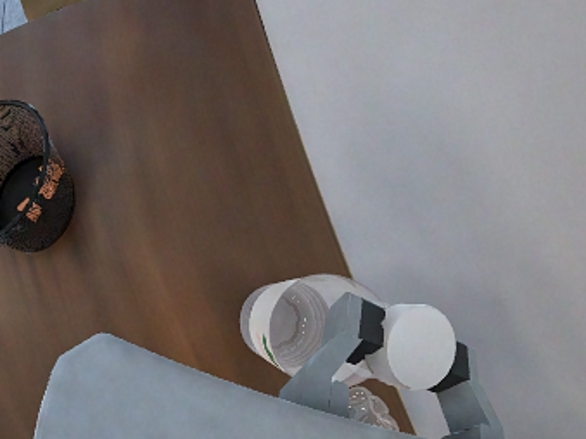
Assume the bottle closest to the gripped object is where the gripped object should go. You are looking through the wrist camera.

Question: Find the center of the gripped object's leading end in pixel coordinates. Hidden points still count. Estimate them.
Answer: (396, 344)
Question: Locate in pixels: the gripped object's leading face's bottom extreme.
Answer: (390, 384)
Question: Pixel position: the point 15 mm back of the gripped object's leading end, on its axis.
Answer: (418, 347)
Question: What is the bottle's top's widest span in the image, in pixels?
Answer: 77 px
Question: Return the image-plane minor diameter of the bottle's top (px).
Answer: 68 px
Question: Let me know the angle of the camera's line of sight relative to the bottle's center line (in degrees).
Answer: 28°
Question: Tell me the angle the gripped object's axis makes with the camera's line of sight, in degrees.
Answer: 31°
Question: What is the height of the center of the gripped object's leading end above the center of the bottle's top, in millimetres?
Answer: 17 mm
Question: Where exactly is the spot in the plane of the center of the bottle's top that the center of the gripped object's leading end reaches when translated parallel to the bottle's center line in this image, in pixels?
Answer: (376, 341)
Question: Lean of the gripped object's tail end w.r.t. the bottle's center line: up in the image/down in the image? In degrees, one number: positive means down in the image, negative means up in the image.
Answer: -1
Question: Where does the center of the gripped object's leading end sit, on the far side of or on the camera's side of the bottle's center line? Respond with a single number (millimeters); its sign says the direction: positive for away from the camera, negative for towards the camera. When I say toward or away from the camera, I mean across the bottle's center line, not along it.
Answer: 1
